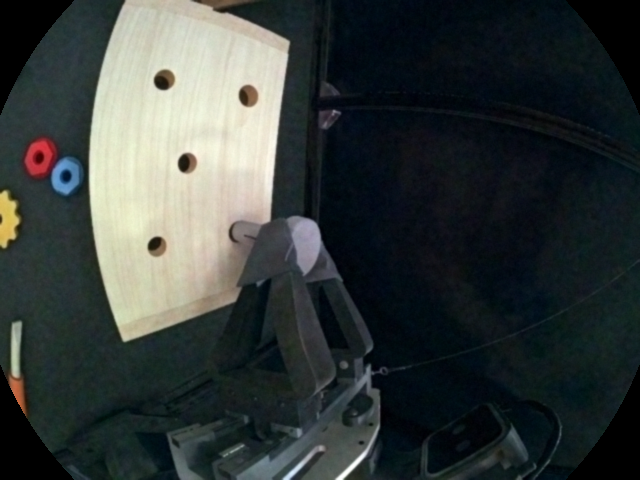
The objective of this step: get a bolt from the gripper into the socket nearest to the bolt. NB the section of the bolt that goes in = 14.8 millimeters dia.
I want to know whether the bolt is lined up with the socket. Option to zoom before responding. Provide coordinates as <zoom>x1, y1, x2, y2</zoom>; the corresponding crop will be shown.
<zoom>180, 170, 280, 270</zoom>
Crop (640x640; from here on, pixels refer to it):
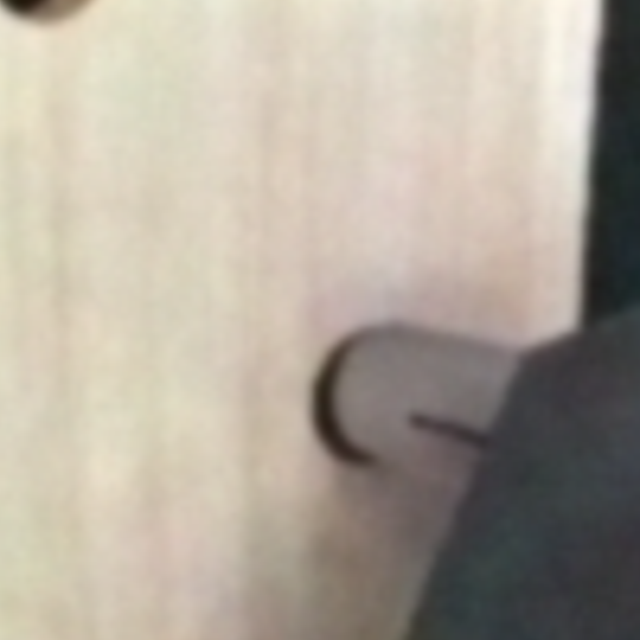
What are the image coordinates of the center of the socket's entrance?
(371, 396)
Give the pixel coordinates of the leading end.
(384, 387)
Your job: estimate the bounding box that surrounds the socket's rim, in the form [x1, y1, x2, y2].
[311, 326, 427, 464]
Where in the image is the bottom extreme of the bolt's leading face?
(361, 451)
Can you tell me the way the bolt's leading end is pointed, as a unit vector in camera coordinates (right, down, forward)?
[-0.85, -0.21, 0.48]
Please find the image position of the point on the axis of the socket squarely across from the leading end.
(390, 404)
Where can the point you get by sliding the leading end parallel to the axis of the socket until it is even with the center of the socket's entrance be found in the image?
(364, 379)
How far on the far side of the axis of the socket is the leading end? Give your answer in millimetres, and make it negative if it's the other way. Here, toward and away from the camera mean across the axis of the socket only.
-1.7
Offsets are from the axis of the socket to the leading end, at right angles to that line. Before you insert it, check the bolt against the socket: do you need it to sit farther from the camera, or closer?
Farther
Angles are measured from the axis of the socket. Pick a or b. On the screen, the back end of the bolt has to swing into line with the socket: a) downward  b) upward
a
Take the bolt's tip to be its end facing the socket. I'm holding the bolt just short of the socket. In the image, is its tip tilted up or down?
Down
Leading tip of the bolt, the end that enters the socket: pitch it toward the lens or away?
Away
